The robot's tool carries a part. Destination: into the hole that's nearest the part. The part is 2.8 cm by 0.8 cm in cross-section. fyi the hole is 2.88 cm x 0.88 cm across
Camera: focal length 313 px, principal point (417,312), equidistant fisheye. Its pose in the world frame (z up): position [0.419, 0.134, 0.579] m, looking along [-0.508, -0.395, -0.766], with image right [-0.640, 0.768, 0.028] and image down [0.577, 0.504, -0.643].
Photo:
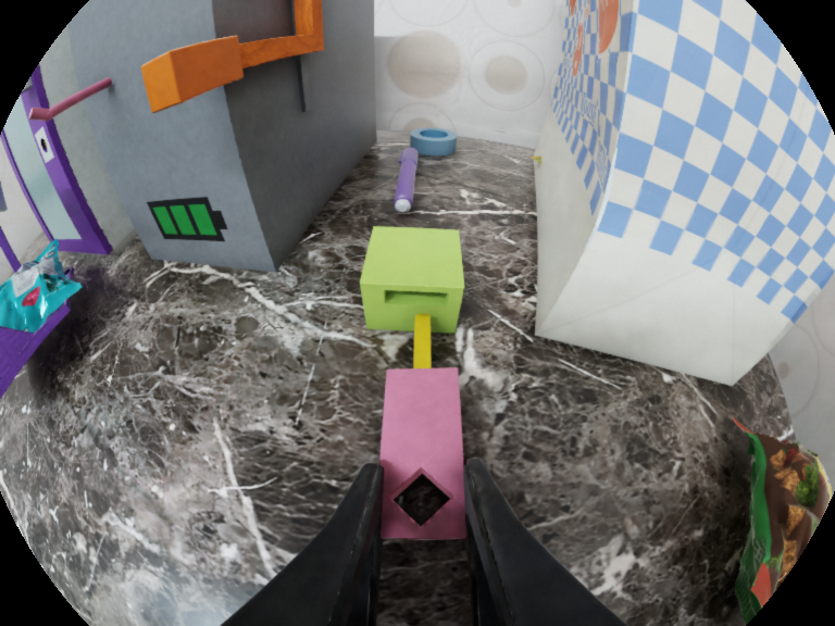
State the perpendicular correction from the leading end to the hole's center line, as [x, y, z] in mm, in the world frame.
[2.1, -2.7, 8.5]
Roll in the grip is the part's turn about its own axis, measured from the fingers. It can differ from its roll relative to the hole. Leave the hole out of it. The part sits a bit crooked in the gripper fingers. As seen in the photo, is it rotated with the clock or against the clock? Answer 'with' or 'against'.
against
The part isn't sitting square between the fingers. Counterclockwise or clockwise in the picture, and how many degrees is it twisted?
Counterclockwise, 2°
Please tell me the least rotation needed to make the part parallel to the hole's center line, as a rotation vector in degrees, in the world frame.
[-2, 3, -1]
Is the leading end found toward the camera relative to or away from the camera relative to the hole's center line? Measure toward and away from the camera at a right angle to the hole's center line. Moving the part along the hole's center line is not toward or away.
Away
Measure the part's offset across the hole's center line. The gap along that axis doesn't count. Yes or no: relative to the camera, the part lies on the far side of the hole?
Yes
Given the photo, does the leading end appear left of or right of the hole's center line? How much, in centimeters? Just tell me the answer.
Right, 0.3 cm
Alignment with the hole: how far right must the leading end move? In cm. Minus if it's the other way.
-0.3
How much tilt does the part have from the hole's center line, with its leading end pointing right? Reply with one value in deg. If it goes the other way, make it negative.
-1
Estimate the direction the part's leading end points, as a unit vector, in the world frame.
[-0.78, -0.63, -0.06]
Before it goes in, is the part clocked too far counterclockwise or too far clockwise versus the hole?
counterclockwise
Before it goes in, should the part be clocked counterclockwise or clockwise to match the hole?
clockwise
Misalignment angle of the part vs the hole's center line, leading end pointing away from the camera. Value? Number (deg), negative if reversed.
3
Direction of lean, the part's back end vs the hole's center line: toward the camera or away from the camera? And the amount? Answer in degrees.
Toward, 3°
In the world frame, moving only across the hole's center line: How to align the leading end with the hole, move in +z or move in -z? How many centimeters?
+z, 0.9 cm
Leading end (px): (422,316)
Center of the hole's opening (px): (416,298)
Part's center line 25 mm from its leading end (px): (422,361)
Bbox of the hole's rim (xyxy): [383, 290, 448, 306]
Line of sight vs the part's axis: 47°
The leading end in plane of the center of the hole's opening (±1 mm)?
No
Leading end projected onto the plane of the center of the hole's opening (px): (423,310)
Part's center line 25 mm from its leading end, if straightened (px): (421,362)
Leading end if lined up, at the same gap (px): (415,304)
